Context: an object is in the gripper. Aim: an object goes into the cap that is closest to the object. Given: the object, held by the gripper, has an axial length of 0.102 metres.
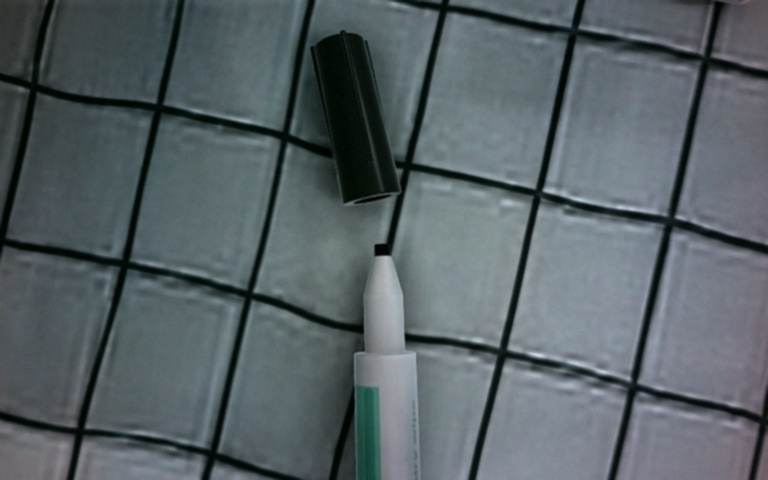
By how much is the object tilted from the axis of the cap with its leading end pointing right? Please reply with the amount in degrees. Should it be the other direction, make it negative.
10
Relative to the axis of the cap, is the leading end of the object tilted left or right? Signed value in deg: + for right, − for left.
10
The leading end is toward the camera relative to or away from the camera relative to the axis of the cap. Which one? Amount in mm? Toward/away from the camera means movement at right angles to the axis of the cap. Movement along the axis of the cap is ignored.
Hard to tell from this view: probably between 3 mm toward and 7 mm away. A closer look or another angle would help.
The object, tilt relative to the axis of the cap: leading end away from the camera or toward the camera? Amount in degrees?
away, 8 degrees
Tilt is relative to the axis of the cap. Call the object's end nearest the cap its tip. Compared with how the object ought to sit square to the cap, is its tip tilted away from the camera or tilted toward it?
Away from the camera
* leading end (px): [381, 244]
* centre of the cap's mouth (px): [372, 199]
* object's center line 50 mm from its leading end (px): [387, 448]
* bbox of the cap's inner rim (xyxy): [353, 194, 391, 203]
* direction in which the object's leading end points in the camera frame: [-0.03, -0.99, 0.16]
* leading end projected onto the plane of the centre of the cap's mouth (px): [371, 198]
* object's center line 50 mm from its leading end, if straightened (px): [423, 435]
